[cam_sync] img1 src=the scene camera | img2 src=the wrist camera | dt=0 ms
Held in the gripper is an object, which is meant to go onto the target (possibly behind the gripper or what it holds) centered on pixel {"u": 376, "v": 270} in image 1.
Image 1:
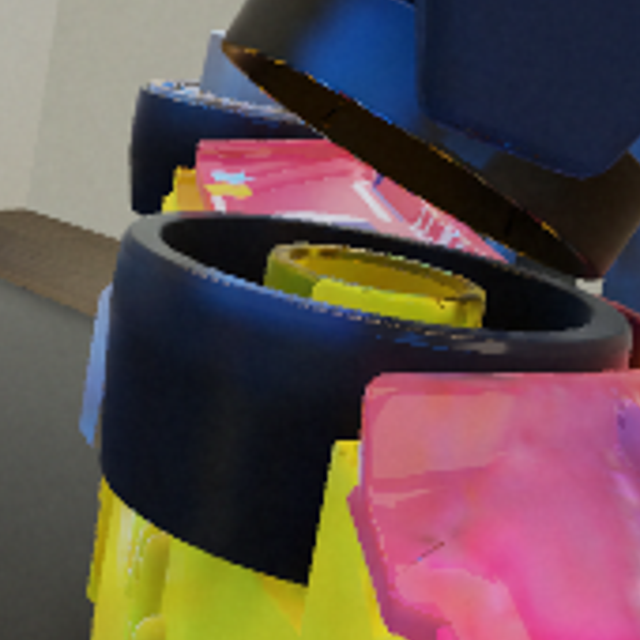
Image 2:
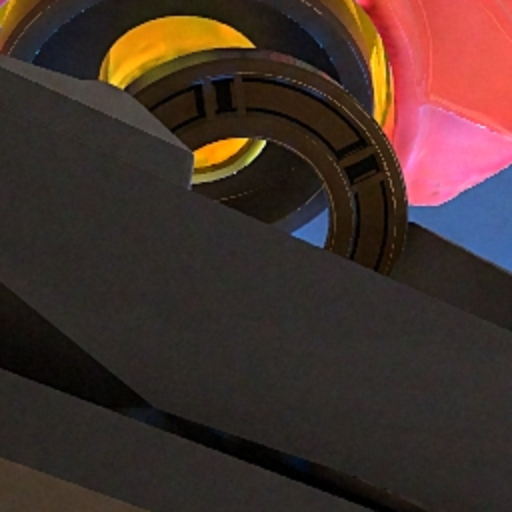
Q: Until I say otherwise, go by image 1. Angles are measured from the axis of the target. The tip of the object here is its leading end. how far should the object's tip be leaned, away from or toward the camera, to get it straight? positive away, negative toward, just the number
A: +14°
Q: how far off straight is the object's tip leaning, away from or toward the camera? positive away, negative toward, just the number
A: -14°
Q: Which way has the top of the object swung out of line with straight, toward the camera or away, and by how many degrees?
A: Away from the camera, 14°
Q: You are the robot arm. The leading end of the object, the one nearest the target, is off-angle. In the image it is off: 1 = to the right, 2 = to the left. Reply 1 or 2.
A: 2
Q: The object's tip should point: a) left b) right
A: b
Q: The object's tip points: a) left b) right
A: a
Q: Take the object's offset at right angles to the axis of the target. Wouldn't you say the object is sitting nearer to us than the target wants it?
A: Yes
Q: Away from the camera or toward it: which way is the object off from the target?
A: toward
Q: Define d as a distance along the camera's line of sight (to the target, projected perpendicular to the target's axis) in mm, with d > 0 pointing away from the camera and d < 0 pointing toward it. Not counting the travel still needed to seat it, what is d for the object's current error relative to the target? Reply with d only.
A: -6.1
